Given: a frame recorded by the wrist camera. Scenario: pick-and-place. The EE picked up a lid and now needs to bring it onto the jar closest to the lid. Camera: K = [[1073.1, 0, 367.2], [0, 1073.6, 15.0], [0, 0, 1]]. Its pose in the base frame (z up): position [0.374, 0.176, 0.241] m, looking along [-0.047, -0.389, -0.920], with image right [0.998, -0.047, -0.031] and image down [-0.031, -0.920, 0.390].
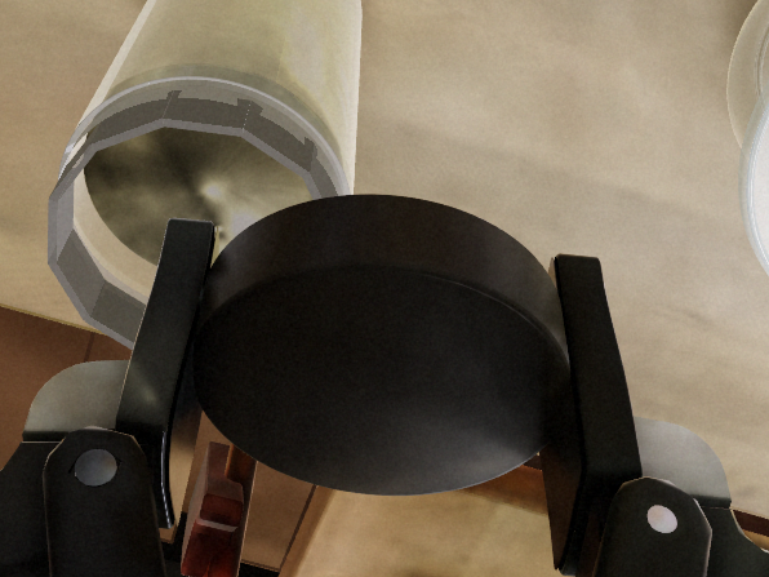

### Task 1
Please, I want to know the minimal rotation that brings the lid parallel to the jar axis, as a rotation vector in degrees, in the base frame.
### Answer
[-12, 1, 0]

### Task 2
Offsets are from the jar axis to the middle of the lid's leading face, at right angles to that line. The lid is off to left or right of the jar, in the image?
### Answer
Right

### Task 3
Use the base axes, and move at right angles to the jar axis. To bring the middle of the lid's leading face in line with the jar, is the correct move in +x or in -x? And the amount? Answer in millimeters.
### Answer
-x, 29.5 mm

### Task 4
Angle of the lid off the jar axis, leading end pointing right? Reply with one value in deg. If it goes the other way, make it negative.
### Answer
-1

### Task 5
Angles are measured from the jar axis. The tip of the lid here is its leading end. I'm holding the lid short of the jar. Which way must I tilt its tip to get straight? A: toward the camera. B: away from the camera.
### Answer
B

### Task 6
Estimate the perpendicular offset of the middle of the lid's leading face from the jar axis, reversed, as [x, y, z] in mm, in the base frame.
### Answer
[-29.5, 4.7, 0.0]
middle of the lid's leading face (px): [381, 317]
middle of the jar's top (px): [191, 250]
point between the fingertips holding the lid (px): [383, 265]
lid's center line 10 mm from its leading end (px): [379, 375]
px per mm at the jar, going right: 6.5
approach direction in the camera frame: [0.03, -0.39, 0.92]
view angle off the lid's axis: 51 deg
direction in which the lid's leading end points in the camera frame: [0.04, -0.57, 0.82]
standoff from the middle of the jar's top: 11.1 mm
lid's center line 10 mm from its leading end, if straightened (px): [380, 364]
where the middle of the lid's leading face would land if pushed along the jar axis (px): [383, 271]
